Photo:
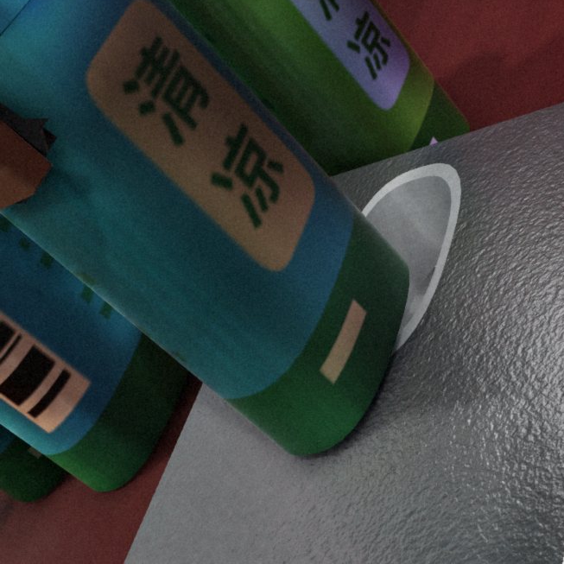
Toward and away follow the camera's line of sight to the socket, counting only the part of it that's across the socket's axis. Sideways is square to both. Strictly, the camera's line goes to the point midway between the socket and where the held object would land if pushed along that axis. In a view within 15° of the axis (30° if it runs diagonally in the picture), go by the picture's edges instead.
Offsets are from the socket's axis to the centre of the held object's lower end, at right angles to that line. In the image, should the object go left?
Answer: No
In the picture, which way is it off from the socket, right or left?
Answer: left
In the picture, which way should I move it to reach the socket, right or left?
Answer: right
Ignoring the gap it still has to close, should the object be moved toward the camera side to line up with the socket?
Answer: No
